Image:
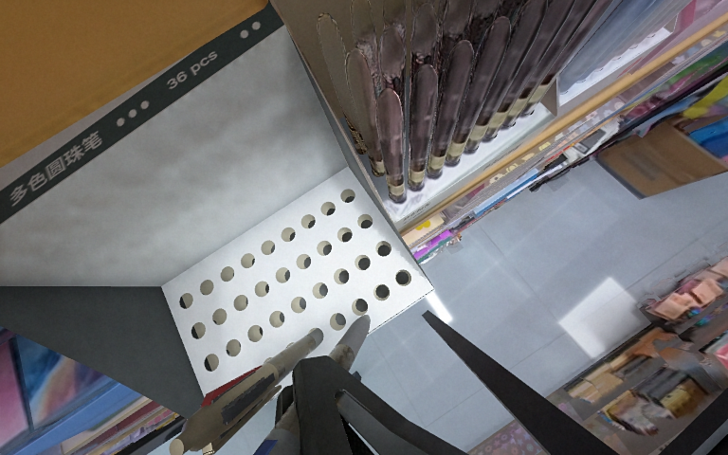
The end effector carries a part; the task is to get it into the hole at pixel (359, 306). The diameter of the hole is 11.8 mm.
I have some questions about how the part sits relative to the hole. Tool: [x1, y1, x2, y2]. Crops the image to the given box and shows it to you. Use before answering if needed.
[300, 260, 400, 360]
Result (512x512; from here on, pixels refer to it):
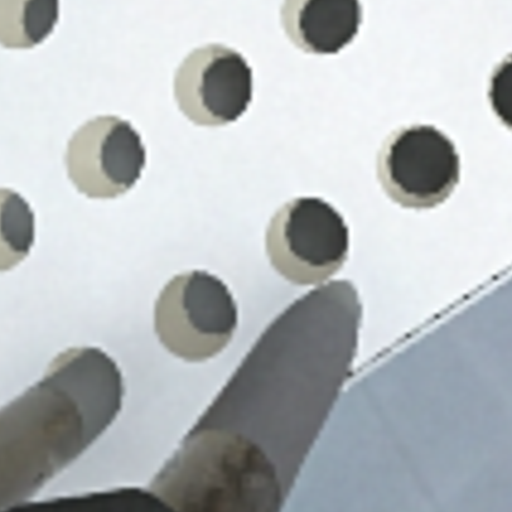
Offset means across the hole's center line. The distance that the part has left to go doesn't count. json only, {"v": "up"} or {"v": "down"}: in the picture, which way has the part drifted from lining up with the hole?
{"v": "down"}
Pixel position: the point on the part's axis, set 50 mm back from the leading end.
(222, 489)
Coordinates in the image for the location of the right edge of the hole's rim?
(349, 241)
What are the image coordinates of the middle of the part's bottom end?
(347, 288)
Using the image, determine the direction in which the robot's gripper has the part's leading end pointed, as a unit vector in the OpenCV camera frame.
[0.24, 0.00, 0.97]
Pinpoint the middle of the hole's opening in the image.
(306, 240)
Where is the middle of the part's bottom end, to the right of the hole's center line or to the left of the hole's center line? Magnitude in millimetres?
Right, 6.7 mm
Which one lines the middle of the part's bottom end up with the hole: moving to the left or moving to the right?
Left
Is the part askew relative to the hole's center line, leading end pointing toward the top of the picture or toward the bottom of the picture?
Up
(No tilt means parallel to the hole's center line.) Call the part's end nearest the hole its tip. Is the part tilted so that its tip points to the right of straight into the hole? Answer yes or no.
yes
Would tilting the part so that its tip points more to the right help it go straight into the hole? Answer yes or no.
no
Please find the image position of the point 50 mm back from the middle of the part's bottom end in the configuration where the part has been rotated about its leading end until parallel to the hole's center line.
(296, 367)
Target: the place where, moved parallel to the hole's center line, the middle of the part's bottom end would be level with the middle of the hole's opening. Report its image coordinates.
(354, 276)
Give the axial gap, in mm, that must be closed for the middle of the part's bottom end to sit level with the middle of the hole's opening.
Unclear when looking along the axis: about 0 to 18 mm. A side view would settle it.
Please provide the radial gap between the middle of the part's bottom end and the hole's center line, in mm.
8.2 mm
